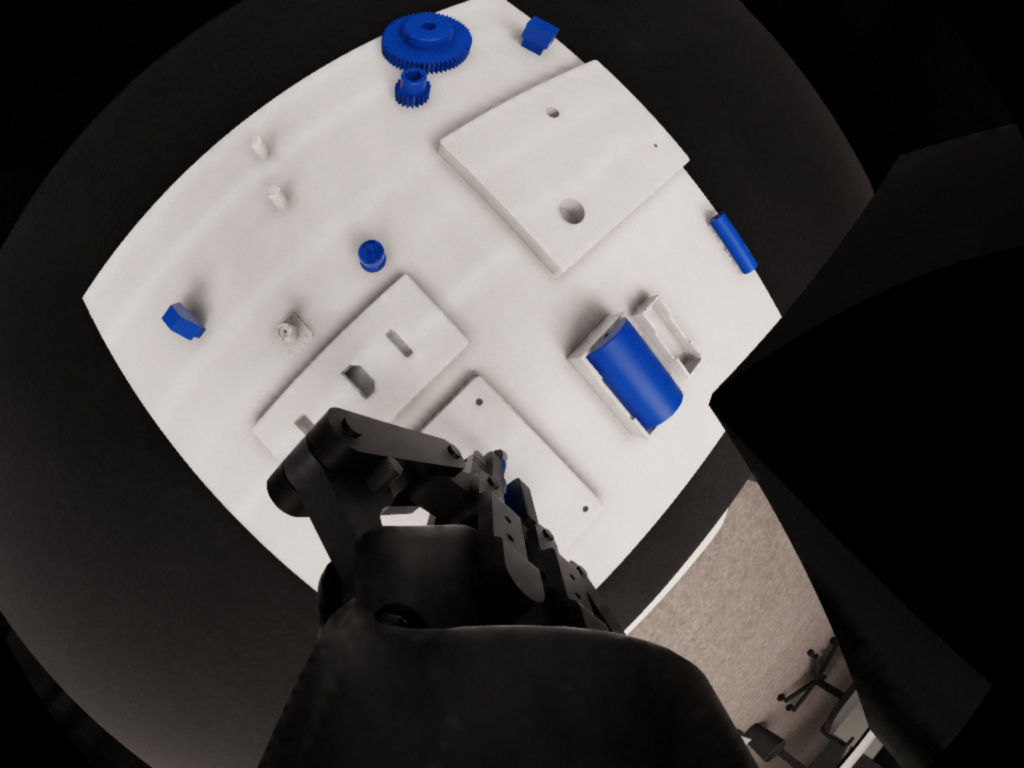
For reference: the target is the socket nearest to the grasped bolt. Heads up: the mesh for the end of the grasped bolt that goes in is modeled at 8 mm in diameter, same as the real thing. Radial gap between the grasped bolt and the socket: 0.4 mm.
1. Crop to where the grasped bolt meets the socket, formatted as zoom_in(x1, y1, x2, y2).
zoom_in(440, 410, 540, 510)
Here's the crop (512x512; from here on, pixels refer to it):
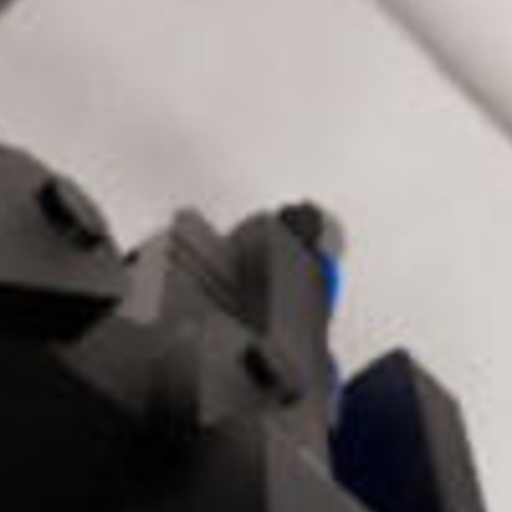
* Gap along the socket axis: 14.4 mm
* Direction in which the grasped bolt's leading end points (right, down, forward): [0.08, -0.26, 0.96]
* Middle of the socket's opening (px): (304, 243)
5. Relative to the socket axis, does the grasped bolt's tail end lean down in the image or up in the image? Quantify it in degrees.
Can't tell exactly from this view: somewhere between 9° up and 42° down. I'd look again from closer, or from another side.
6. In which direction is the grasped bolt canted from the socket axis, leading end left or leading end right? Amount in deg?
Unclear from this view: probably between 3° left and 47° right. I'd look again from closer, or from another side.
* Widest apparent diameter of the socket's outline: 85 px
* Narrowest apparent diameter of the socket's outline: 80 px
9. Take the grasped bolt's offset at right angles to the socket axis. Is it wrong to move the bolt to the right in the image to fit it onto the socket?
No
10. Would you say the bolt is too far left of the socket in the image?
Yes
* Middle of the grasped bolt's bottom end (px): (297, 277)
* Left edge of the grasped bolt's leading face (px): (255, 273)
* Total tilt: 25°
